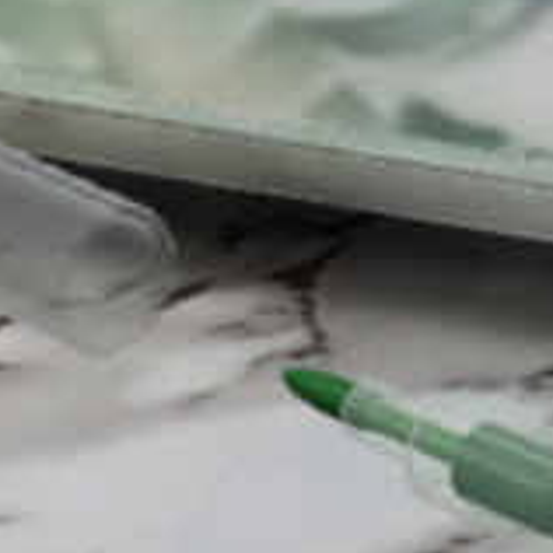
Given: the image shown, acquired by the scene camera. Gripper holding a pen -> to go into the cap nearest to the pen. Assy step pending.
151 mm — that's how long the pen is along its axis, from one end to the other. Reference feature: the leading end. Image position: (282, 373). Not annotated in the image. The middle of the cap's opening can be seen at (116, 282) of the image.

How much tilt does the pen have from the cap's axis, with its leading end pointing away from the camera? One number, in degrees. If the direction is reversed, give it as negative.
-8
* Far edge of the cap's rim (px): (155, 302)
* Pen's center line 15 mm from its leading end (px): (463, 454)
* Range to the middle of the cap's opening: 55.4 cm
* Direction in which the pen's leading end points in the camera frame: [-0.76, -0.33, 0.56]
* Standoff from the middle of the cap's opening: 16.7 mm
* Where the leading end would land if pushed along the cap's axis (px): (110, 288)
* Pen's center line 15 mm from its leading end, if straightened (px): (442, 452)
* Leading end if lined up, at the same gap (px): (287, 367)
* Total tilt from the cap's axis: 8 deg
